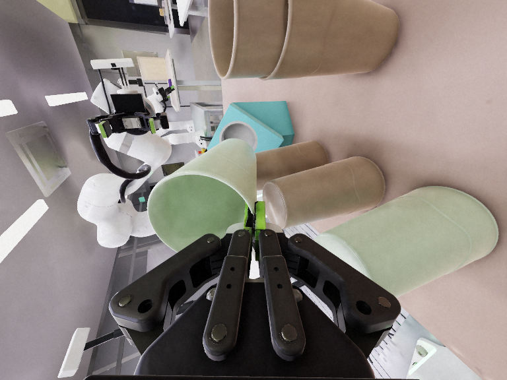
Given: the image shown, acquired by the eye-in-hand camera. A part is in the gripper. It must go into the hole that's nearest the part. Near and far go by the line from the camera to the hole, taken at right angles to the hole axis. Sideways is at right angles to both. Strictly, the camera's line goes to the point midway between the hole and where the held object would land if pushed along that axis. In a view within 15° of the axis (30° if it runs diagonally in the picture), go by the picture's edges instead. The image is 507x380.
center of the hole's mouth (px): (238, 141)
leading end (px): (235, 159)
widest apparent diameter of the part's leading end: 43 px
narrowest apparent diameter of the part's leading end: 40 px
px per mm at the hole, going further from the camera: 0.5
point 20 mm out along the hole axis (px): (237, 143)
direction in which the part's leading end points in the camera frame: [0.08, -0.46, 0.88]
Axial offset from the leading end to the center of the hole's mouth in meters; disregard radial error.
Unclear from this far: probably 0.106 to 0.148 m. A closer look would settle it.
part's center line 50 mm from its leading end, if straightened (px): (230, 172)
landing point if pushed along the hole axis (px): (241, 140)
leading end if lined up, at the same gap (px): (231, 160)
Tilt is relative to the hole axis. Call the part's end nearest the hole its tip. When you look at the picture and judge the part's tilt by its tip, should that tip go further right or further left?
The tip should go further left.
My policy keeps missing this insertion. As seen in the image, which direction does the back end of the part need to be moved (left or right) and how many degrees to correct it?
Right, 4 degrees
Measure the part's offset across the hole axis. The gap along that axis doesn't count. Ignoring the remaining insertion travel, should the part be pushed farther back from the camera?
Yes.
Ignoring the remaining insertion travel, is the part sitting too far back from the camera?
No.
